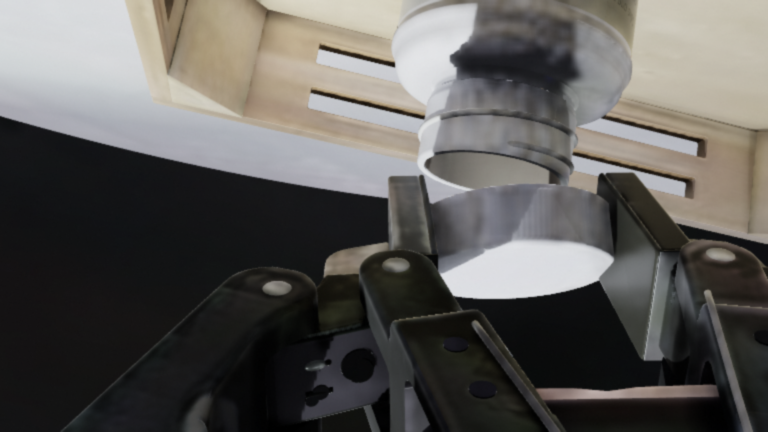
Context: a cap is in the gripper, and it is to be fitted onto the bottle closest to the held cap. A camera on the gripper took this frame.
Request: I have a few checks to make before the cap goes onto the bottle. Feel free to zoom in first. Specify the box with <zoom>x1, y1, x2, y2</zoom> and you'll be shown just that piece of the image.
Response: <zoom>300, 0, 730, 430</zoom>
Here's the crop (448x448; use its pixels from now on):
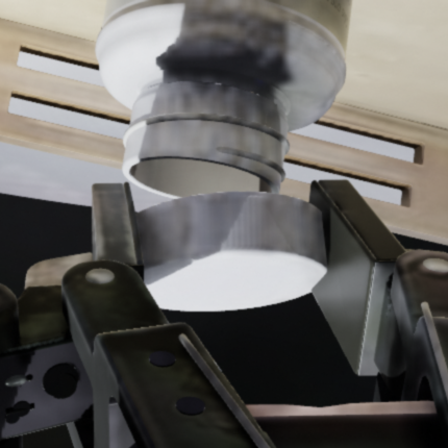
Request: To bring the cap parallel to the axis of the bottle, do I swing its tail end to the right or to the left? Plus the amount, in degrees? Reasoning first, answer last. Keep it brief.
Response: Leading end at (219, 230)
10 mm back along its center line: (223, 278)
If it were straight, that would be at (211, 279)
The difference has a component of 11.1 px to the right
At about 5.24 px/mm, that's 11.1 / 5.24 = 2.1 mm
Its tail end leans asin(2.1 / 10) = 12° that way, so its leading end points to the left
Answer: 12 degrees left
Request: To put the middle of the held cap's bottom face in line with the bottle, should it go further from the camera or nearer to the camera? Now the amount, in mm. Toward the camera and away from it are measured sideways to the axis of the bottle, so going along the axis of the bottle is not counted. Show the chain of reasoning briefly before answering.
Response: Leading end at (219, 230), bottle at (199, 182)
Gap along the axis ≈ 14.1 mm
Pushed straight on, it lands at (229, 162)
Its miss has a component of 24.8 px nearer to the camera
Scale that way ≈ 1.42 px/mm
Offset = 24.8 / 1.42 = 17.5 mm
Answer: 17.5 mm further
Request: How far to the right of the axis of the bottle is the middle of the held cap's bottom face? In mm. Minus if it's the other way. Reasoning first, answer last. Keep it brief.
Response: Leading end at (219, 230), bottle at (199, 182)
Gap along the axis ≈ 14.1 mm
Pushed straight on, it lands at (229, 162)
Its miss has a component of 26.5 px to the right
Scale that way ≈ 4.8 px/mm
Offset = 26.5 / 4.8 = 5.5 mm
Answer: 5.5
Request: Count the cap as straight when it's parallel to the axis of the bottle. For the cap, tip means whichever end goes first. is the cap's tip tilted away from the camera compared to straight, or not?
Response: yes
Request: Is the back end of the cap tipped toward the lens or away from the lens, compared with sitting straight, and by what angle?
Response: Toward the lens, 7°
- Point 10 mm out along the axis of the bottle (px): (192, 226)
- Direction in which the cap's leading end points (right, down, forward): [-0.03, -0.94, 0.35]
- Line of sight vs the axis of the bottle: 73 degrees
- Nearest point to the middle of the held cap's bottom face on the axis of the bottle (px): (189, 244)
